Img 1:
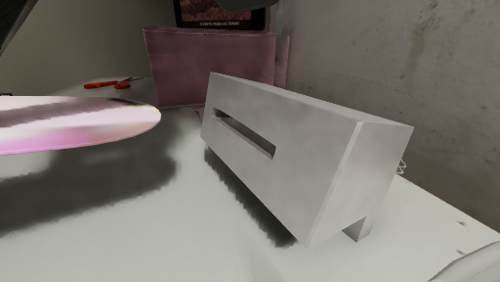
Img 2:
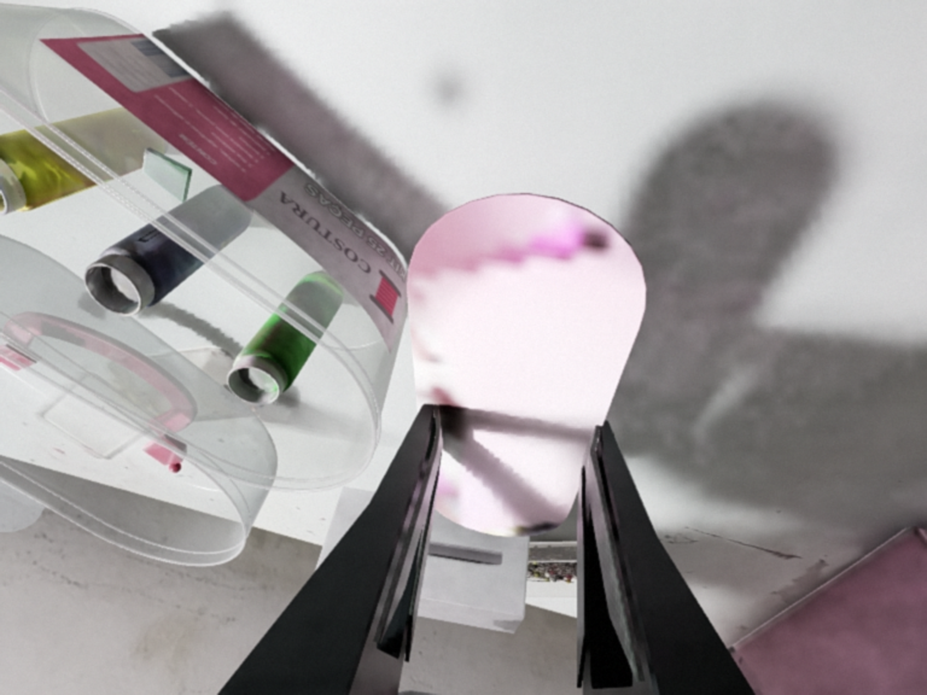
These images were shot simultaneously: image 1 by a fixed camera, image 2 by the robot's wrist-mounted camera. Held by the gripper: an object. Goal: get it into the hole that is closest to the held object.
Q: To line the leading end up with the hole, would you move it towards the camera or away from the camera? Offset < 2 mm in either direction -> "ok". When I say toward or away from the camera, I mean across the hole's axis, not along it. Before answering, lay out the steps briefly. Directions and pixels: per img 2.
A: Img 2: leading end at (490, 533), hole at (439, 549)
Img 1: leading end at (159, 112), hole at (236, 126)
Let g be the gap along the axis, d the offset away from img 2's camera, and s the offset to the right in img 2
s ≈ 19.0 mm
In img 2 it looks 4.1 mm out along the axis: 0.28 g + 0.95 d - 0.16 s = 4.1
In img 1 it looks 32.3 mm out along the axis: 0.84 g + 0.13 d + 0.52 s = 32.3
Solving: g = 26.7 mm, d = -0.4 mm
Answer: ok
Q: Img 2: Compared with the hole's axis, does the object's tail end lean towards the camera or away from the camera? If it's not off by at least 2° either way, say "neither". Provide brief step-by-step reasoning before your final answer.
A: If it were straight, the object would be seen about 18° from end-on
It's seen about 25° from end-on
Its tail end leans 25 - 18 = 7° away from the camera, so its leading end points towards the camera
Answer: Away
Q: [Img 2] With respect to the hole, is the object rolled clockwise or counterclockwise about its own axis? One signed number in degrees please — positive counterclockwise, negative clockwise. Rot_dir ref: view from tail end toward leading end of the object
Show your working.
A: Across its leading end, its midline runs from (468, 528) to (513, 537)
Matched to the hole, that would run from (468, 529) to (513, 536)
So it's rolled about 2° clockwise
Answer: -2
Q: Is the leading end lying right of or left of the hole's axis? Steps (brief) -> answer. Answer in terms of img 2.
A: Leading end at (490, 533), hole at (439, 549)
Gap along the axis ≈ 26.6 mm
Pushed straight in, it lands at (486, 554)
Its miss has a component of 46.7 px right
Scale that way ≈ 2.46 px/mm
Offset = 46.7 / 2.46 = 19.0 mm
Answer: Right
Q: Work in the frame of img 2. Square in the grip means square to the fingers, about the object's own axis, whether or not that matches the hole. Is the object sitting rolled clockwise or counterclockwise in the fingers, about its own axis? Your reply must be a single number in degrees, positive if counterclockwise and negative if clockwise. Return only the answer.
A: -3
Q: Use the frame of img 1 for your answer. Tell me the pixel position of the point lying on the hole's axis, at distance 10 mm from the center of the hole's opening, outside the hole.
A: (215, 126)
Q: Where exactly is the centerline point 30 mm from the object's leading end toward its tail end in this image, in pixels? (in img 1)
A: (62, 116)
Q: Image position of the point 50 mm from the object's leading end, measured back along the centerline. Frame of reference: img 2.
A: (500, 456)
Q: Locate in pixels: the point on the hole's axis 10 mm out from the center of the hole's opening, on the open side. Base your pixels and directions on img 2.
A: (439, 542)
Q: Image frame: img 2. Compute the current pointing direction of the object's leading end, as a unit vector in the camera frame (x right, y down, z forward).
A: [-0.02, 0.71, 0.70]
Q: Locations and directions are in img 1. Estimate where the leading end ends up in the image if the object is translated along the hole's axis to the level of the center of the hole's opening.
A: (216, 116)
